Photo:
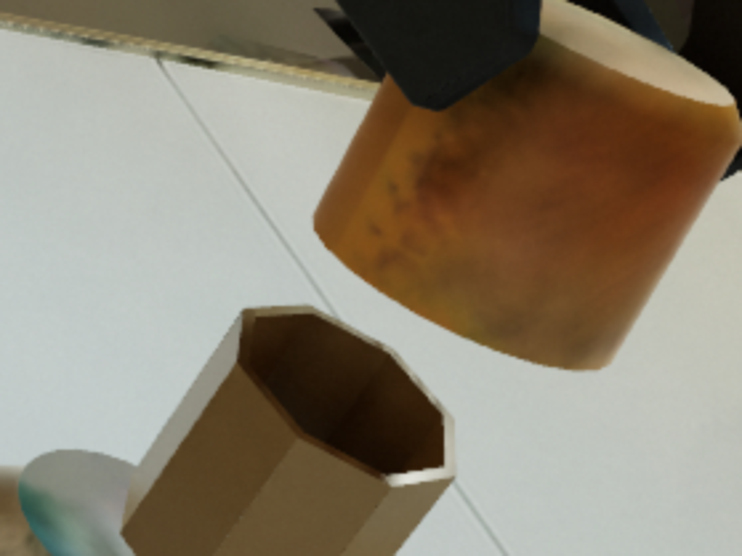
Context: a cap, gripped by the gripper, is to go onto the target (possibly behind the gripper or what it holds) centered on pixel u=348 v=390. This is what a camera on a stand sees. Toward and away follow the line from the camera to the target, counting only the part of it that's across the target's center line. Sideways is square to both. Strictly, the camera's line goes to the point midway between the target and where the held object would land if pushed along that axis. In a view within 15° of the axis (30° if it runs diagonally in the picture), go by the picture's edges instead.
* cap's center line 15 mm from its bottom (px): (527, 155)
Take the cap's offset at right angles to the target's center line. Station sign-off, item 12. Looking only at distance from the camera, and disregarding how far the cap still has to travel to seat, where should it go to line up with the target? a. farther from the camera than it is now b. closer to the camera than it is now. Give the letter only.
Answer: b
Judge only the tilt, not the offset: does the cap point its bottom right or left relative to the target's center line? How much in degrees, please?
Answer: 9° right
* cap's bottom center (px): (462, 283)
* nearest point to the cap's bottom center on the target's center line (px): (434, 273)
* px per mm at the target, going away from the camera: 4.5
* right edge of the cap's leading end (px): (613, 360)
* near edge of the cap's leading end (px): (430, 323)
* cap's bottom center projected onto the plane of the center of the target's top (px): (377, 400)
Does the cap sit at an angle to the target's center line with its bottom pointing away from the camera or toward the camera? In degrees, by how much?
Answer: 8° toward
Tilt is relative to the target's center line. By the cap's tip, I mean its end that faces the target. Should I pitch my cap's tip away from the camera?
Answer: Yes.
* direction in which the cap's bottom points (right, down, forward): [-0.38, 0.86, 0.33]
